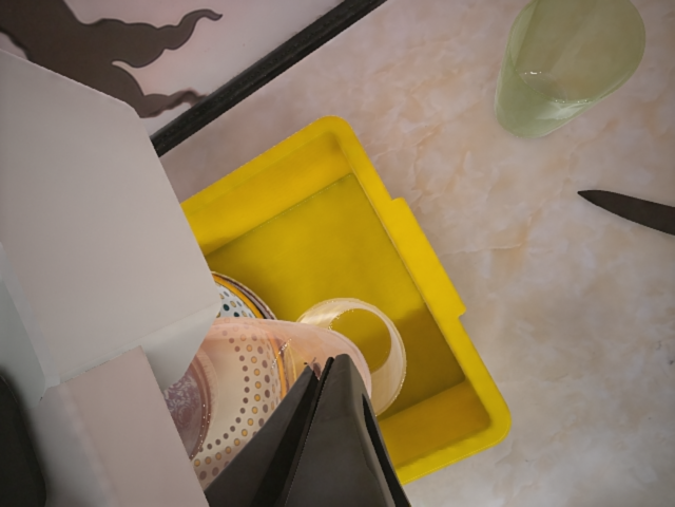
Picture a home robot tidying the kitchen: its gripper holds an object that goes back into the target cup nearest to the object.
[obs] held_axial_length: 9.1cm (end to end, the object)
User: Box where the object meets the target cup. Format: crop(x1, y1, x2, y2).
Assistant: crop(160, 227, 440, 507)
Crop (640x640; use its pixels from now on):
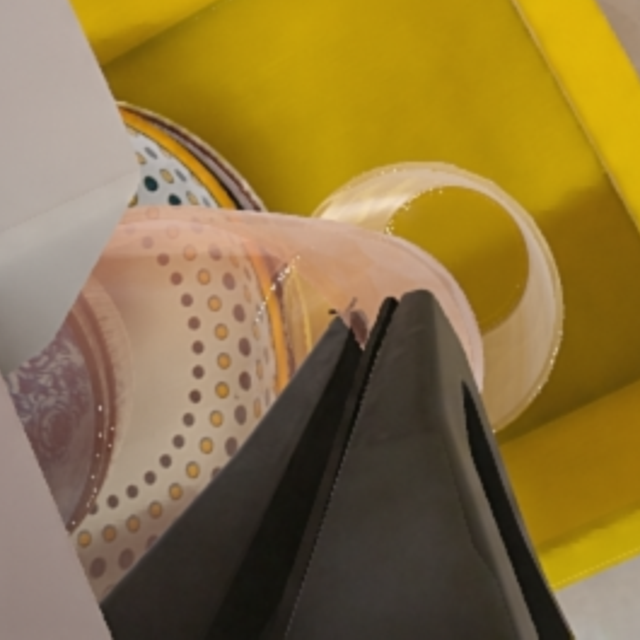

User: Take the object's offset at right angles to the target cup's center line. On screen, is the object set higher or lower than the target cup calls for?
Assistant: lower

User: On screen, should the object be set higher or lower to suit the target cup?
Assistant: higher

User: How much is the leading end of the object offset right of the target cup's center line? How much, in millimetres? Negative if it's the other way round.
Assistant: -7.4

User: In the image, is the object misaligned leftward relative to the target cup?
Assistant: Yes

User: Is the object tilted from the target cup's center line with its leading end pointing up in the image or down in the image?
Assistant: Down

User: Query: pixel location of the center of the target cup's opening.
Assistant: (418, 304)

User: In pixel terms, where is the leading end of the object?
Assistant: (364, 354)

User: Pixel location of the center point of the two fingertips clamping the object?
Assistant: (386, 341)

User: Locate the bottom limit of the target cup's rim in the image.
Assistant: (418, 444)

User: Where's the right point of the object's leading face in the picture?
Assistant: (485, 364)

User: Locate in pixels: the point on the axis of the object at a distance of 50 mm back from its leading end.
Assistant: (275, 411)

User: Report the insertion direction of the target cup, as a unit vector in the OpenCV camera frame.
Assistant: [0.18, 0.08, 0.98]

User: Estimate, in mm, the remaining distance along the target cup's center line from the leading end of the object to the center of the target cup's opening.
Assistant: Unclear when looking along the axis: roughly 30 to 57 mm. A look from the side would help.

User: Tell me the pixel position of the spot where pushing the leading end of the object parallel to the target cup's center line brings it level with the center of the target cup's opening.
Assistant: (394, 320)
